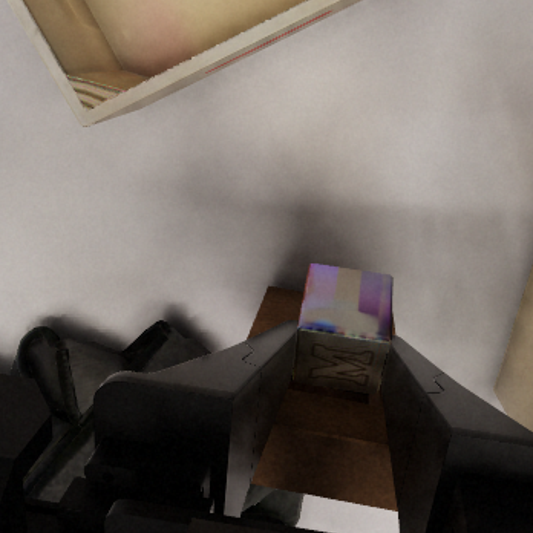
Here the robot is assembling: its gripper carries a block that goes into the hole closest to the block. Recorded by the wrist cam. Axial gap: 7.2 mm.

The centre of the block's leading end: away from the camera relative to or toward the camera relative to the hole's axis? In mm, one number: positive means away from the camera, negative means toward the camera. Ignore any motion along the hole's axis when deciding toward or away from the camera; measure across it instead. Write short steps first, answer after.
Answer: Leading end at [338, 353], hole at [334, 371]
Gap along the axis ≈ 7.2 mm
Pushed straight in, it lands at [335, 371]
Its miss has a component of 0.1 px toward the camera
Scale that way ≈ 1.48 px/mm
Offset = 0.1 / 1.48 = 0.1 mm
=> -0.1
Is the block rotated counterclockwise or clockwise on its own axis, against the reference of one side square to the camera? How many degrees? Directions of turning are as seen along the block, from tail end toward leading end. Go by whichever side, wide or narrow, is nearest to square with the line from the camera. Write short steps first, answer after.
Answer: Across its leading end, its midline runs from [298, 347] to [379, 359]
Square to the camera, that would run from [298, 345] to [378, 362]
So it's rolled about 4° counterclockwise
=> 4° counterclockwise
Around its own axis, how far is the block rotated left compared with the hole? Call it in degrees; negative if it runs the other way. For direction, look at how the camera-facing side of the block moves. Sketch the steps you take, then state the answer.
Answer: Across its leading end, its midline runs from [298, 347] to [379, 359]
Matched to the hole, that would run from [298, 347] to [379, 360]
So it's rolled about 0°
=> 0
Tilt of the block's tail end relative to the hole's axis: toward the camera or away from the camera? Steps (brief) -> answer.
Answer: If it were straight, the block would be seen about 61° from end-on
It's seen about 36° from end-on
Its tail end leans 61 - 36 = 25° toward the camera, so its leading end points away from the camera
=> Toward
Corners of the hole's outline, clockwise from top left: [295, 340], [377, 356], [380, 406], [284, 388]
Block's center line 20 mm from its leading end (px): [345, 318]
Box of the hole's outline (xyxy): [284, 340, 380, 406]
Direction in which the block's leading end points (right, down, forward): [-0.10, 0.77, 0.63]
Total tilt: 25°
